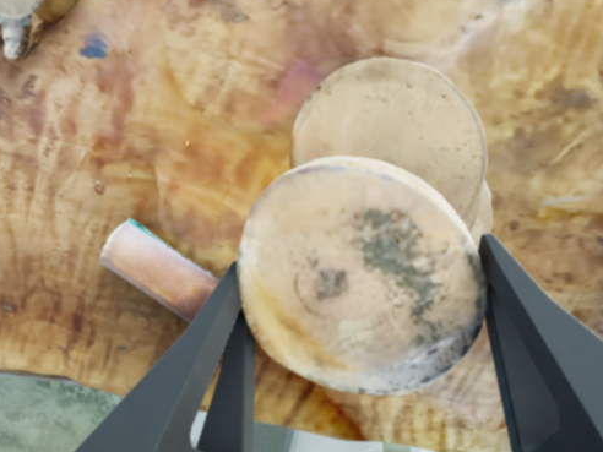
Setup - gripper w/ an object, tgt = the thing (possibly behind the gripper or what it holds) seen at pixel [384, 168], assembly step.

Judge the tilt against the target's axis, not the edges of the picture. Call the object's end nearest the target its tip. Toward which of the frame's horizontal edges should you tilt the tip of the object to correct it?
Toward the bottom edge

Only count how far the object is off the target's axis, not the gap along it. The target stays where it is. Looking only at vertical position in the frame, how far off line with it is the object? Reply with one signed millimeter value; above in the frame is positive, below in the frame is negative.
-31.5 mm

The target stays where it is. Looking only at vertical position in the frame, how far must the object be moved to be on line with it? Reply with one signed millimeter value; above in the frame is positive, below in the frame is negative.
+31.5 mm

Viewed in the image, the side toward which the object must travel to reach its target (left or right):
Right
